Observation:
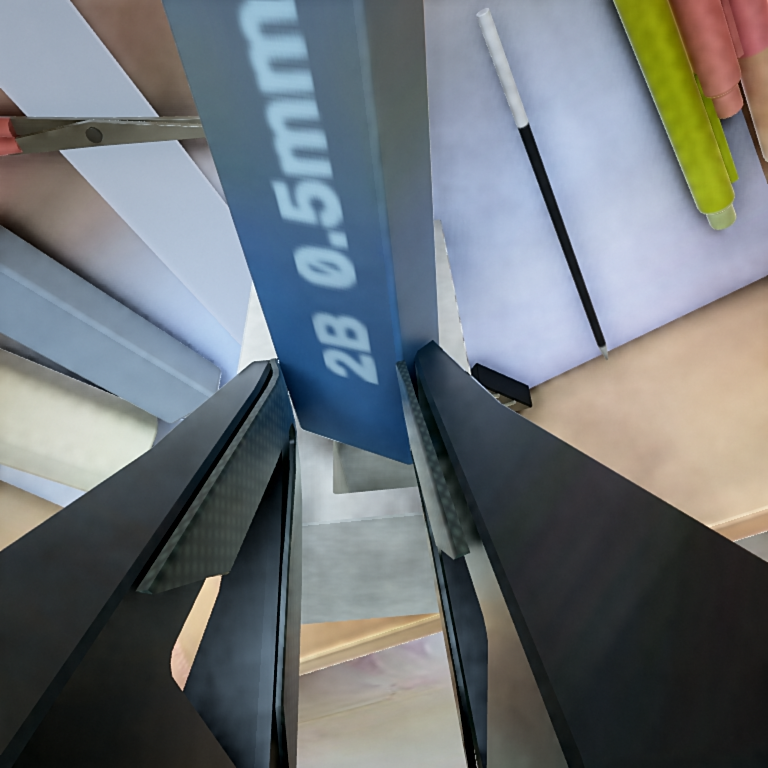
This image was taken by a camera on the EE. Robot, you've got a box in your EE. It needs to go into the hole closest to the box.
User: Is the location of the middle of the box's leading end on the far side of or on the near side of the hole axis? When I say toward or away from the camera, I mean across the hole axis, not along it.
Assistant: Near side

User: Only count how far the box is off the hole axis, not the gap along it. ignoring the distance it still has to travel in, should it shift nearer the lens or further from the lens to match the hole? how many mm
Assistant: further from the lens, 1 mm

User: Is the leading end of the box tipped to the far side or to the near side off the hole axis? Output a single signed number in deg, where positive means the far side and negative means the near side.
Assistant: 0

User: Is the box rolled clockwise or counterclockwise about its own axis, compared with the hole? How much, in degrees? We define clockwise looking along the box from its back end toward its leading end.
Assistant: Clockwise, 28°

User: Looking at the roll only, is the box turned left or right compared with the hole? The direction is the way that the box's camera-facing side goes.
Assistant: Left

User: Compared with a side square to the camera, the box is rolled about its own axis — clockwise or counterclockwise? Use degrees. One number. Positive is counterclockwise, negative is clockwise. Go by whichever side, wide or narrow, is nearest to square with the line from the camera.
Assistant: -34

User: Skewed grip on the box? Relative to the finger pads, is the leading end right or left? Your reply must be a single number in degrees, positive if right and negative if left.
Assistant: 0

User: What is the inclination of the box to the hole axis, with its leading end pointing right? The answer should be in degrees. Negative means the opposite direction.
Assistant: 0

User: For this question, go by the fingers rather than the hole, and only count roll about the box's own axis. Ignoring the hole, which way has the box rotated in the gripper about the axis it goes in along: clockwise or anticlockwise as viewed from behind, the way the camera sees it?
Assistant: clockwise

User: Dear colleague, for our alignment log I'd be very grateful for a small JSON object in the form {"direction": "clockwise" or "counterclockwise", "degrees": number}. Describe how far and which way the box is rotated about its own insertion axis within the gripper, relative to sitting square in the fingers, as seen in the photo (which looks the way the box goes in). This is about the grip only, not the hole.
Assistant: {"direction": "clockwise", "degrees": 29}

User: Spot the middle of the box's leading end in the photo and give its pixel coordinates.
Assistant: (371, 420)

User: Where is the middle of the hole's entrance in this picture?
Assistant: (390, 457)

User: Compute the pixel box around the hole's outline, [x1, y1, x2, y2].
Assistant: [332, 423, 453, 494]

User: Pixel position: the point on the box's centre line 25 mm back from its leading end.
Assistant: (352, 317)

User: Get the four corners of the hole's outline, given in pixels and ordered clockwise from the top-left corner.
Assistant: (333, 435), (445, 423), (453, 483), (332, 494)

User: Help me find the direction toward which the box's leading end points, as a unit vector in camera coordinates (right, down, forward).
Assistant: [0.10, 0.67, 0.73]

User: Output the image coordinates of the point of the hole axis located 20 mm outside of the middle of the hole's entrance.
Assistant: (379, 393)

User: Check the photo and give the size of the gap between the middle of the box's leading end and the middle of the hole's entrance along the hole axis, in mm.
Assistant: 14 mm

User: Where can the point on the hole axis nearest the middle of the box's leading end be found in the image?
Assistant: (383, 413)

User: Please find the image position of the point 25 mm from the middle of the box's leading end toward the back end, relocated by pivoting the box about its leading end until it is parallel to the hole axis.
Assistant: (351, 318)

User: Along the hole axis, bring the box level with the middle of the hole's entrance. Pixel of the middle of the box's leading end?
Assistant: (380, 464)
